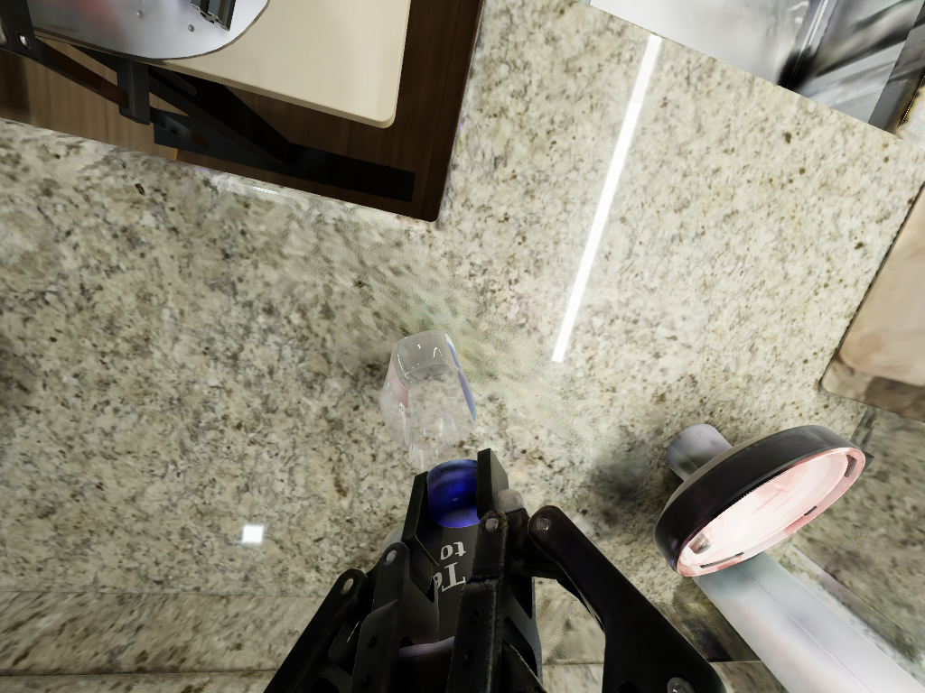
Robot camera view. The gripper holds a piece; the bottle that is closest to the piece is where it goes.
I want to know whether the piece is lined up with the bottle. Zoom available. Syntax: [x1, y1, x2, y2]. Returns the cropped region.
[360, 390, 530, 560]
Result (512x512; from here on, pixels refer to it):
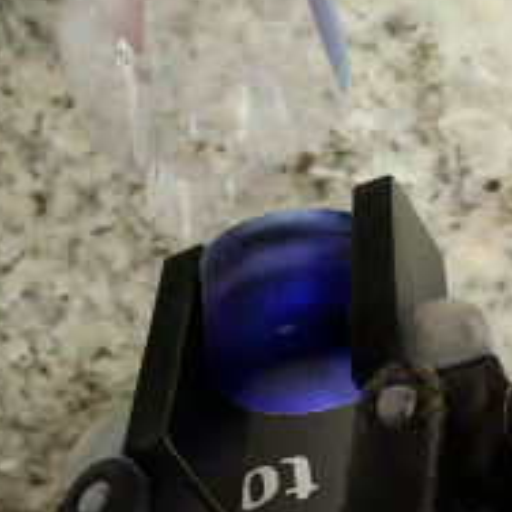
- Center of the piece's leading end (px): (293, 255)
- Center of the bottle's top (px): (213, 187)
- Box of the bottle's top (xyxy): [145, 127, 281, 245]
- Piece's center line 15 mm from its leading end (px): (303, 347)
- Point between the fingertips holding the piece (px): (301, 253)
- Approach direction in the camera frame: [-0.14, -0.27, 0.95]
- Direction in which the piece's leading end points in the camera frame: [-0.12, -0.66, 0.74]
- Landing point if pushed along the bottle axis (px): (277, 174)
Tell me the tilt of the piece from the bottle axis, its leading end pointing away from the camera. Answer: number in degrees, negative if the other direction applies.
-25
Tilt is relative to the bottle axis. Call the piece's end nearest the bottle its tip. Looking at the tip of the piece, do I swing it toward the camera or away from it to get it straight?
Away
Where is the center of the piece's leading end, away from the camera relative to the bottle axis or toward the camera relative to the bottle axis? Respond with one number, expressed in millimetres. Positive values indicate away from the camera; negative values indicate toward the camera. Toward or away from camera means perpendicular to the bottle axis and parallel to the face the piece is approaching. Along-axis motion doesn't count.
-0.5
